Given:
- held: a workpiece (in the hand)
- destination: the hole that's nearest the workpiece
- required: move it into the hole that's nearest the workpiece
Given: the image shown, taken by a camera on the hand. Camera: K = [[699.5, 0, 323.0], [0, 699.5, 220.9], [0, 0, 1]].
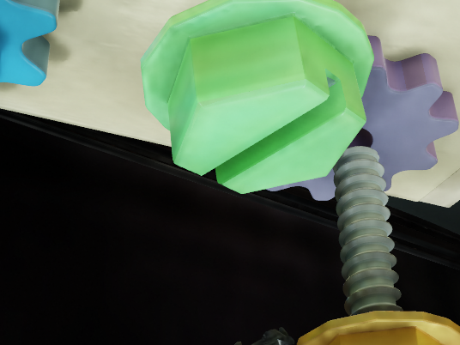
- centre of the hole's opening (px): (344, 143)
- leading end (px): (355, 158)
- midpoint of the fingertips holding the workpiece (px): (375, 329)
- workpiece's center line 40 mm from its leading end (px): (372, 315)
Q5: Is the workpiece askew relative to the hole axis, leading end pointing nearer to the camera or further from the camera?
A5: further
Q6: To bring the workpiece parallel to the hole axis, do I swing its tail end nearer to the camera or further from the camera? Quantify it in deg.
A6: further, 4.9 deg
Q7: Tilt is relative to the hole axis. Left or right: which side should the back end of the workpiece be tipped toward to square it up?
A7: Right
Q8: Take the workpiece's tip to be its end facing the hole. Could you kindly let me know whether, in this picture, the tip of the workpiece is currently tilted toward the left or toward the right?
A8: The tip is tilted toward the right.
